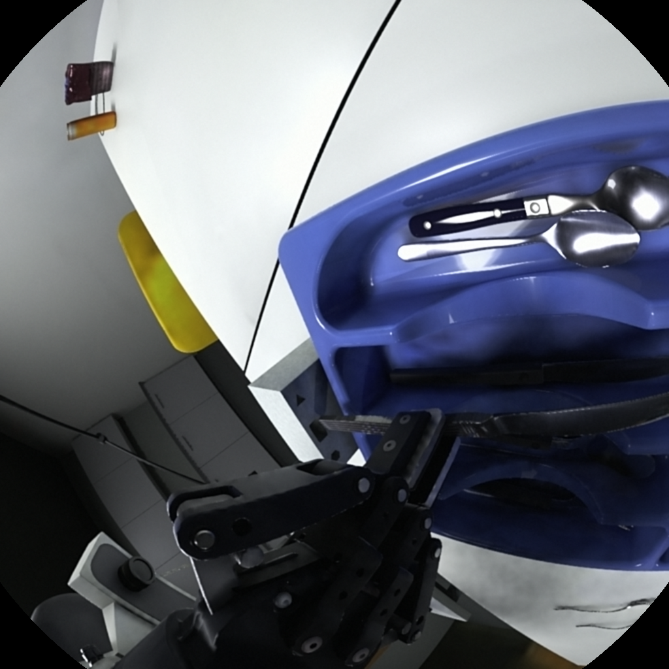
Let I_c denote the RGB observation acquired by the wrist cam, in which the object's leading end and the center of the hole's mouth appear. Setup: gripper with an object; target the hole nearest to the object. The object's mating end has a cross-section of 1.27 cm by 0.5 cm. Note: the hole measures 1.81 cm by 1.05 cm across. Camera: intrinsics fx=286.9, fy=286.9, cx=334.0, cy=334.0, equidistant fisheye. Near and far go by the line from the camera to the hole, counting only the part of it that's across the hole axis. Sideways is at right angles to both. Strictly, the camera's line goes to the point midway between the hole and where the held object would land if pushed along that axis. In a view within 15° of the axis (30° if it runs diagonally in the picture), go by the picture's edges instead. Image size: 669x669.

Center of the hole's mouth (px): (318, 430)
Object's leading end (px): (324, 422)
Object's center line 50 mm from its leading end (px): (372, 425)
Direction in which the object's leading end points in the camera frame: [-0.57, 0.21, 0.79]
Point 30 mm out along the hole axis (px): (347, 437)
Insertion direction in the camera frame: [-0.66, 0.08, 0.74]
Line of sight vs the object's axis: 33 degrees
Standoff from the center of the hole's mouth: 6.9 mm
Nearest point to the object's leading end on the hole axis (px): (324, 431)
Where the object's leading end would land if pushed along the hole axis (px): (318, 420)
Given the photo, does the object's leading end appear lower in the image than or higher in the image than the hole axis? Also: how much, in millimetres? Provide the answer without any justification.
Higher, 6.5 mm
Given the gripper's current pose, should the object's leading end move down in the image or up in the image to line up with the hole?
Down
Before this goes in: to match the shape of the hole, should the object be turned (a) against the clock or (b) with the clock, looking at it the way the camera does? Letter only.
b
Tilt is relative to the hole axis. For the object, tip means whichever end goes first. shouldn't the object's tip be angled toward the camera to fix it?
yes
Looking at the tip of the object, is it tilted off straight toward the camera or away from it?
Away
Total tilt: 10 degrees
